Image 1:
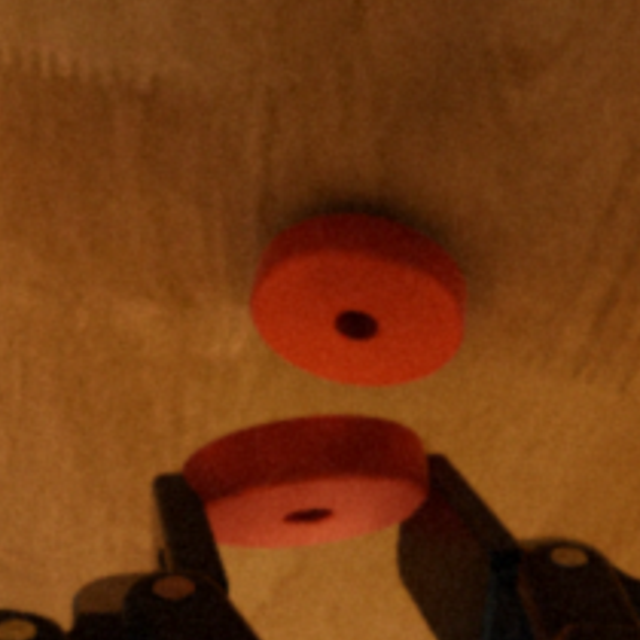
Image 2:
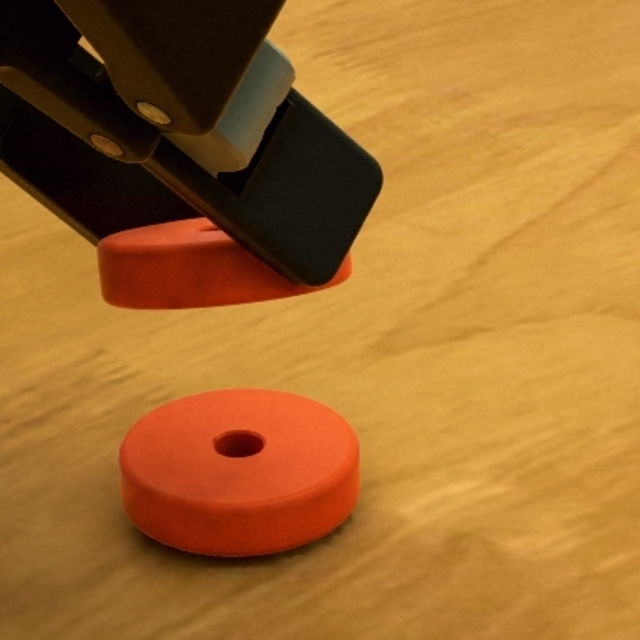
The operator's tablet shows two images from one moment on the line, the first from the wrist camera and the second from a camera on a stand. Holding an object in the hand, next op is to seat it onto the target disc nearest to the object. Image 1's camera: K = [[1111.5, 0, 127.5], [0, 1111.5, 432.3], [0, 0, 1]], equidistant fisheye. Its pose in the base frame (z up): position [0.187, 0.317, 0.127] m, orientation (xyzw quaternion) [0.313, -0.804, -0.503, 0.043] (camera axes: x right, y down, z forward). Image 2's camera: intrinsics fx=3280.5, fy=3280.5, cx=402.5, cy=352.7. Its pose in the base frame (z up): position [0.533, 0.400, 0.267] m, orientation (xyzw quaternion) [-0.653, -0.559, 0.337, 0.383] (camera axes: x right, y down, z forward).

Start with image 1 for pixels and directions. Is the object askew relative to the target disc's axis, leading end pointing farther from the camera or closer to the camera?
closer
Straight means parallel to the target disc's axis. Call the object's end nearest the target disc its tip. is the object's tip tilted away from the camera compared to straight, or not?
no
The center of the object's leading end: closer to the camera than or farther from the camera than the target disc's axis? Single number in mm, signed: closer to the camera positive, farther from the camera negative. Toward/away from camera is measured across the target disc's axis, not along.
5.3
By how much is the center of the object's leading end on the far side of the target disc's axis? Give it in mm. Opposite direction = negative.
-5.3
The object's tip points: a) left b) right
a
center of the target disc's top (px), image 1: (355, 326)
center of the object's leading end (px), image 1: (301, 457)
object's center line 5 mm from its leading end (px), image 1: (305, 488)
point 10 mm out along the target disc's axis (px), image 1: (347, 373)
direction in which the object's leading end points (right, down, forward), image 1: [-0.07, -0.93, 0.35]
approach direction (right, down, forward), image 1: [0.25, -0.84, 0.49]
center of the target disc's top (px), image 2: (238, 443)
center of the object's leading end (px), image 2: (228, 290)
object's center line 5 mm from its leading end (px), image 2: (224, 257)
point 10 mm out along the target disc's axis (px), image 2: (236, 387)
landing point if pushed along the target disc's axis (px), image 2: (235, 466)
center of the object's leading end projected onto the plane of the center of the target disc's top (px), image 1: (330, 302)
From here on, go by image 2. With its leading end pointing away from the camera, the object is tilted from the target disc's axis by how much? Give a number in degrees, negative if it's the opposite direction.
-20.3
